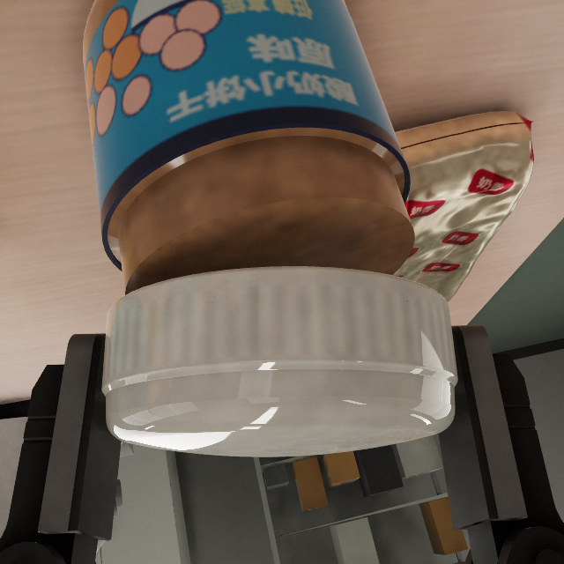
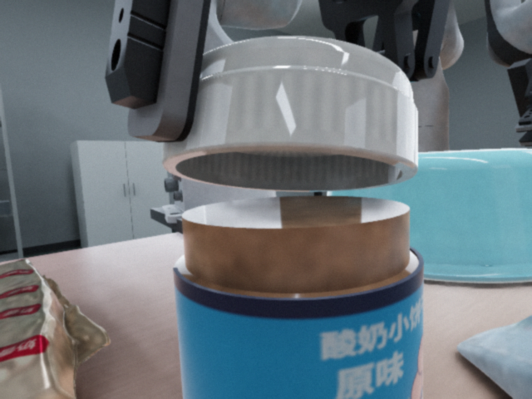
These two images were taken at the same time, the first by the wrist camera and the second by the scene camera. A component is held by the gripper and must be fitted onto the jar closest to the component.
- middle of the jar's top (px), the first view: [273, 279]
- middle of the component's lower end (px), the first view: [278, 321]
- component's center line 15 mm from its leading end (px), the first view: [280, 392]
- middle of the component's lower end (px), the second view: [286, 177]
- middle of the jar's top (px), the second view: [292, 206]
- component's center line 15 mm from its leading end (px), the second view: [288, 127]
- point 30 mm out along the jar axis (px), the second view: [288, 100]
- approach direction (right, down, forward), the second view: [0.04, 0.99, 0.11]
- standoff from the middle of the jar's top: 8.5 mm
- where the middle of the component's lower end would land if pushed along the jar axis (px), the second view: [287, 205]
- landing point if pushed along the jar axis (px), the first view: [270, 285]
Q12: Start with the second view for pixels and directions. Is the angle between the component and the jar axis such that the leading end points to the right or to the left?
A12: left
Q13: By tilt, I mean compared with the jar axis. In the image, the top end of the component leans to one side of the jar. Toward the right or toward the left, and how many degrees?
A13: Toward the right, 4°
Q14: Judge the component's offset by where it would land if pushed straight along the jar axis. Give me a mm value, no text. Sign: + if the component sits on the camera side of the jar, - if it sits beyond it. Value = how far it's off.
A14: -2.6
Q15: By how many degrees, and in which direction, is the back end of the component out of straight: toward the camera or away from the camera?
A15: 12°, away from the camera
